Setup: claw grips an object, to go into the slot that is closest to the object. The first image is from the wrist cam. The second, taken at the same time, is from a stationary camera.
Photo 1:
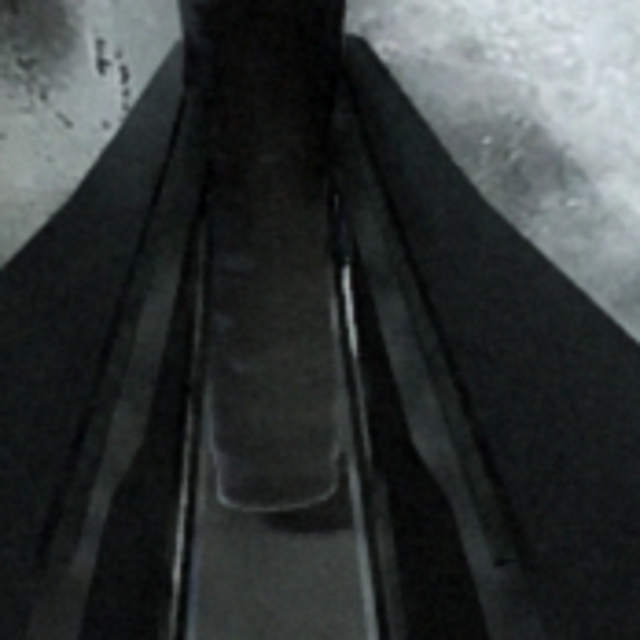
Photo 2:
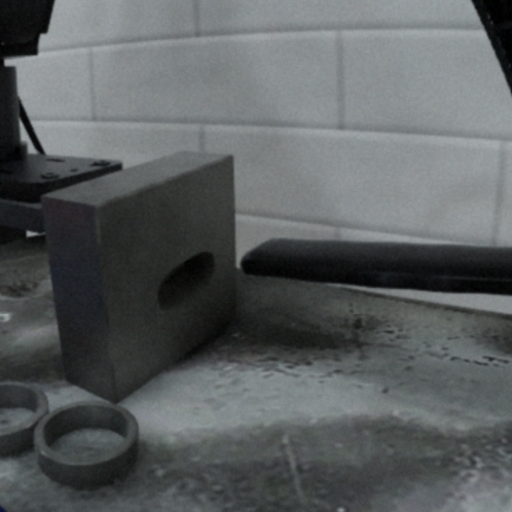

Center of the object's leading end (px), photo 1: (277, 491)
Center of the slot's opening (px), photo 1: (321, 491)
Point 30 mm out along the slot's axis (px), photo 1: (324, 385)
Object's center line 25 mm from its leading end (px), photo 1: (274, 415)
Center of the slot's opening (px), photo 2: (188, 279)
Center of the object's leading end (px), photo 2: (253, 254)
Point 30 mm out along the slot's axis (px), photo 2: (290, 304)
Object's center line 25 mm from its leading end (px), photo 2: (344, 261)
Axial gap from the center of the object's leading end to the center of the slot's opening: 1.5 cm
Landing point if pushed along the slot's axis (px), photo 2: (206, 245)
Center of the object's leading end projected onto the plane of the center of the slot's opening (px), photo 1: (277, 542)

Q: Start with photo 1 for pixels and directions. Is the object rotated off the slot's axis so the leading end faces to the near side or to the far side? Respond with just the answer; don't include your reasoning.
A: Far side

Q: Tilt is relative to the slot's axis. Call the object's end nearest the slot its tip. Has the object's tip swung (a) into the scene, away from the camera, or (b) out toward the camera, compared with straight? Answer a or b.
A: a

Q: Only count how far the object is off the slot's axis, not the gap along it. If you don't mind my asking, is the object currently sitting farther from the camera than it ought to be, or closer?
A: closer

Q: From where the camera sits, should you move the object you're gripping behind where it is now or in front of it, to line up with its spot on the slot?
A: Behind

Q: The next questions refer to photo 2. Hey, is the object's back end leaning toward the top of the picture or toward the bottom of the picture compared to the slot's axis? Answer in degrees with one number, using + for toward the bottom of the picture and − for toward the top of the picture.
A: -6

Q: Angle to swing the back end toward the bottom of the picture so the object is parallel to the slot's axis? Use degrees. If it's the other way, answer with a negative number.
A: 6
